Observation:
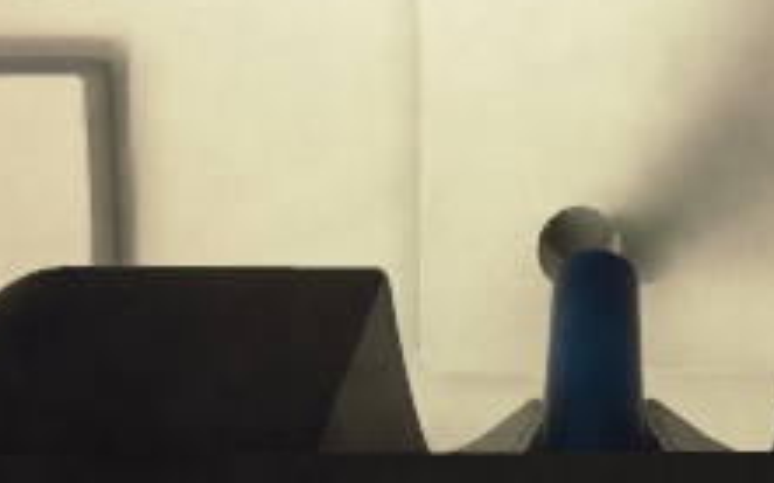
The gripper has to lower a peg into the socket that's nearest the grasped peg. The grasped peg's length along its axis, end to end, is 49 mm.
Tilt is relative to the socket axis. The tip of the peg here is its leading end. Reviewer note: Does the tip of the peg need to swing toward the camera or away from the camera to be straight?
The tip needs to swing 14° away from the camera.
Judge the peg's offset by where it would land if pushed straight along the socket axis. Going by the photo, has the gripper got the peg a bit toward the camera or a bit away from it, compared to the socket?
A bit away from the camera, 3.8 mm.
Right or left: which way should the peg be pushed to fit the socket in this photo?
It should be pushed to the left.
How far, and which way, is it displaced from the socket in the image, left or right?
3.5 mm right
